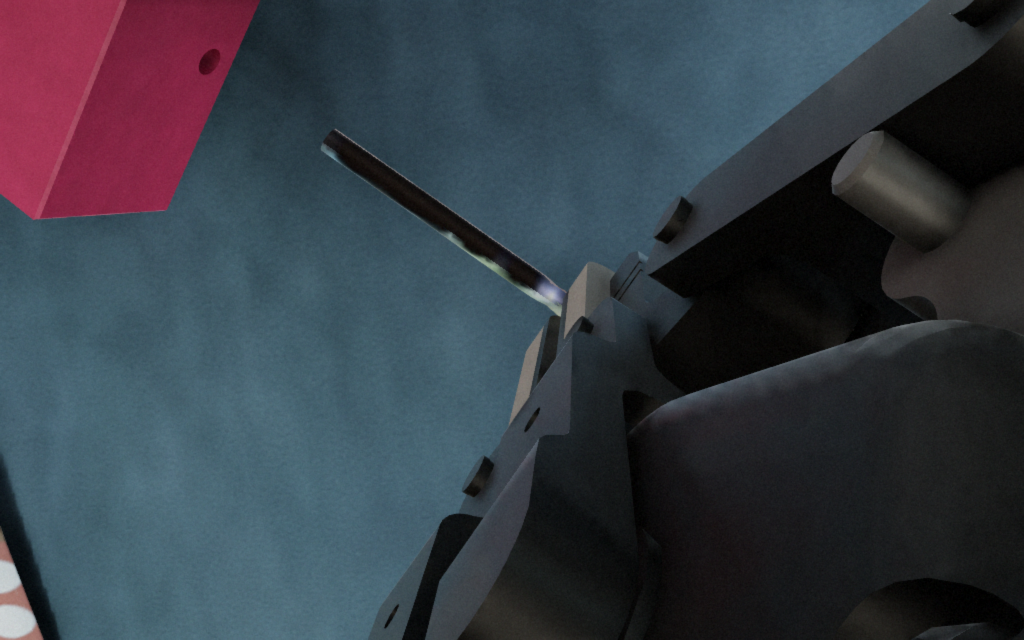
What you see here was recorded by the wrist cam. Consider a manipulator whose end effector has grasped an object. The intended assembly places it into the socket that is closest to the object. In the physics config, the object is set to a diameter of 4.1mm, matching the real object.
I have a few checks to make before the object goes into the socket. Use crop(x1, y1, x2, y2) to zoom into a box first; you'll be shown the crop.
crop(90, 0, 510, 420)
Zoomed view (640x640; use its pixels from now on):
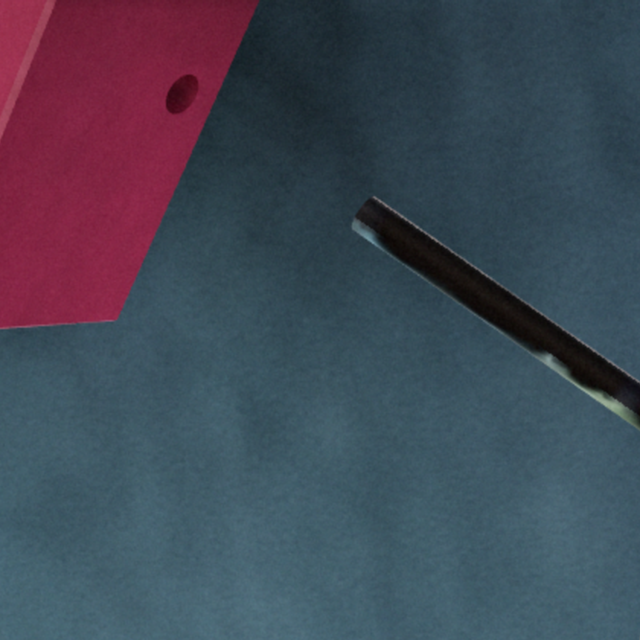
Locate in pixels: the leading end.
(363, 213)
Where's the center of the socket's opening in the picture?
(182, 94)
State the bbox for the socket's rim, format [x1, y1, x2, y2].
[165, 74, 198, 114]
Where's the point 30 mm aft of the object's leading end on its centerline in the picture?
(601, 379)
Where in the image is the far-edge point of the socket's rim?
(193, 101)
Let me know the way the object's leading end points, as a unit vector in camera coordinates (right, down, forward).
[-0.82, -0.57, 0.04]
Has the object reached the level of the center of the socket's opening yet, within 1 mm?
No
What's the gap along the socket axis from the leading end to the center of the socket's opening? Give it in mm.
27.6 mm
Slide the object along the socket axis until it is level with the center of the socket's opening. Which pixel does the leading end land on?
(170, 77)
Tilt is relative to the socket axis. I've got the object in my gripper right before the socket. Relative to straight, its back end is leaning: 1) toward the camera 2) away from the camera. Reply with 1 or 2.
2
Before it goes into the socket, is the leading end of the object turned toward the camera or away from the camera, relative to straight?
toward
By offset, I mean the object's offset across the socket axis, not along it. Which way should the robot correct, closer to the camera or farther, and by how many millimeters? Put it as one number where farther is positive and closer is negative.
+3.3 mm
